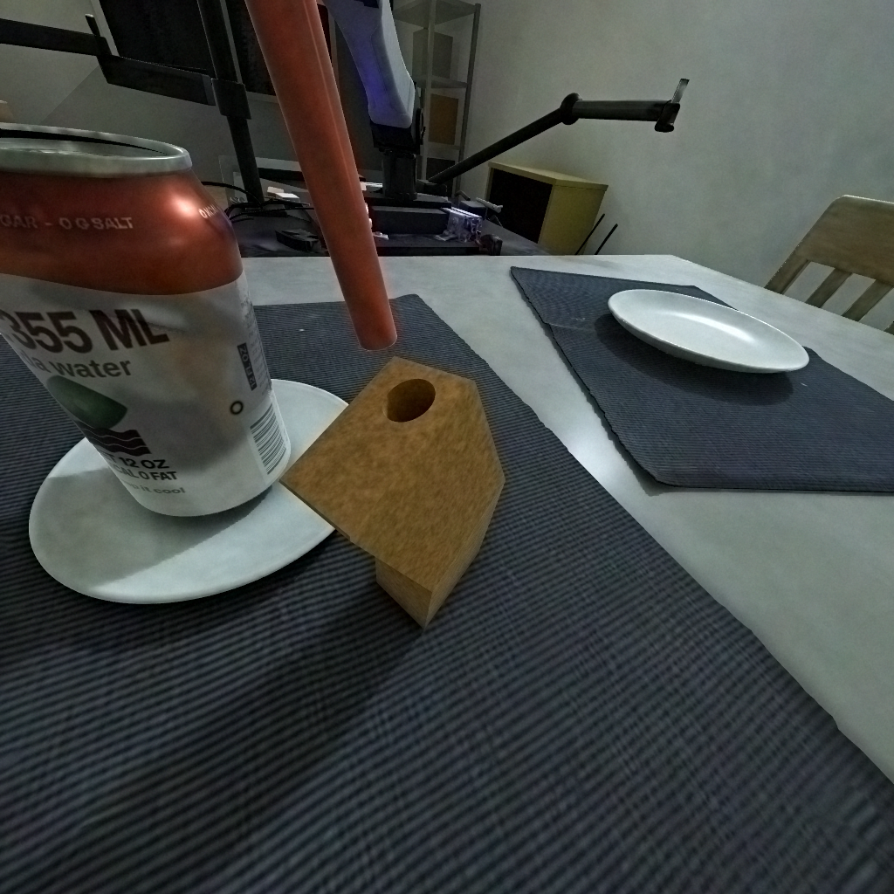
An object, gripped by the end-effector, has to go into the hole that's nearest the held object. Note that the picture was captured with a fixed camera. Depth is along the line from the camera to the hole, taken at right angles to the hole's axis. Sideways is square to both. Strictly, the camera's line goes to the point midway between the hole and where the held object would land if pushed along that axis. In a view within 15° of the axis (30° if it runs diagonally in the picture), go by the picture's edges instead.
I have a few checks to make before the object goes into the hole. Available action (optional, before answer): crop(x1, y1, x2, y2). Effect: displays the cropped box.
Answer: crop(210, 180, 470, 440)
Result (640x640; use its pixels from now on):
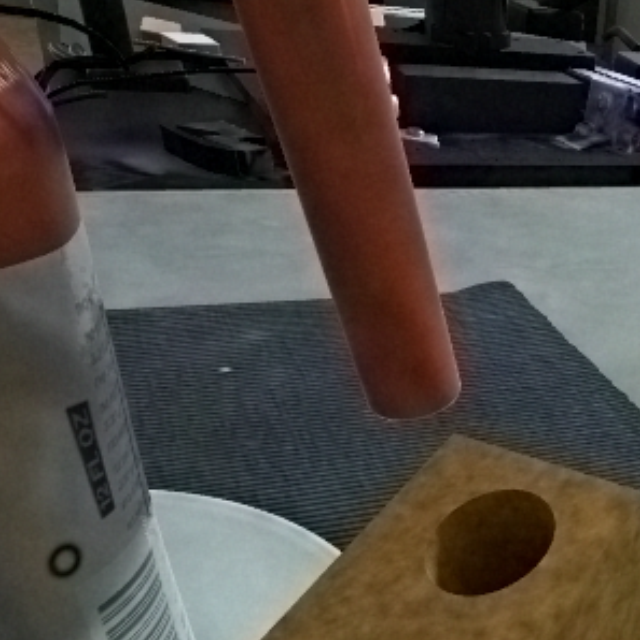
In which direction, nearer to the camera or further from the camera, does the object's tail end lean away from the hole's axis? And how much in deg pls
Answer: Further, 6°
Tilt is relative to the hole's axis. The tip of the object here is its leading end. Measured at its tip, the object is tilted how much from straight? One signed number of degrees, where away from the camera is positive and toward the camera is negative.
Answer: -6°
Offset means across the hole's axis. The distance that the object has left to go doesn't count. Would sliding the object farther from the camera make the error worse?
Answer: Yes
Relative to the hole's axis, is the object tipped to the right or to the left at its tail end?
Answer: Right
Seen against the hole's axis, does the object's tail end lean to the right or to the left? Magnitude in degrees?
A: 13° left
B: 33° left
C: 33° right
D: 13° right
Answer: D
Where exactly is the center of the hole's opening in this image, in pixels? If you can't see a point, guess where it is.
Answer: [488, 540]
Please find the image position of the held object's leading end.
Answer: [416, 398]
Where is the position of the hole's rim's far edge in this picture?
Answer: [466, 501]
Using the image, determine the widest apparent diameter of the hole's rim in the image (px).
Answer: 140 px
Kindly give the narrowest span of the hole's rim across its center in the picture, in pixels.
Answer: 94 px
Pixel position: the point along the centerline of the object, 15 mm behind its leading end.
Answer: [362, 213]
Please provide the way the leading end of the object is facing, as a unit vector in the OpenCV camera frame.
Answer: [0.12, 0.71, 0.70]
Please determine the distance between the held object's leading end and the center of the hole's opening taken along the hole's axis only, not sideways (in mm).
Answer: 16 mm
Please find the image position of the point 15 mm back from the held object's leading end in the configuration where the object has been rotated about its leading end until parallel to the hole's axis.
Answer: [324, 235]
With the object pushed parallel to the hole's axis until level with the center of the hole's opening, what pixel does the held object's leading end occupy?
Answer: [484, 520]
